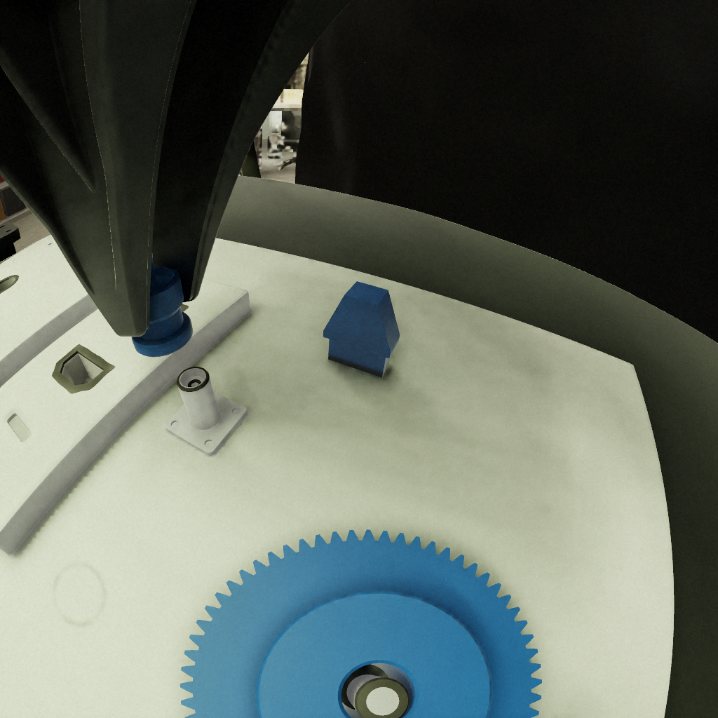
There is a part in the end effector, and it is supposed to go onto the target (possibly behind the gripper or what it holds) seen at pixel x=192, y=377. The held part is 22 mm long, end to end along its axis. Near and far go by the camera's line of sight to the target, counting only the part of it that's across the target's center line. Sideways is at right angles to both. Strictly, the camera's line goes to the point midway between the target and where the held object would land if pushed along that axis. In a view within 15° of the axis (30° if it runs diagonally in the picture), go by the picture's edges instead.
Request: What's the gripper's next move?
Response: Shift the part 4.0 mm to the right and 5.4 mm toward the viewer. Then slide it straight on.
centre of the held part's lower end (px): (163, 338)
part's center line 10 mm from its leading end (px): (153, 301)
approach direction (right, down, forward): [-0.09, 0.75, 0.65]
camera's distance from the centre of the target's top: 8.9 cm
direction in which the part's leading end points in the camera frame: [-0.09, 0.77, 0.64]
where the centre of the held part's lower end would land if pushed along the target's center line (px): (173, 368)
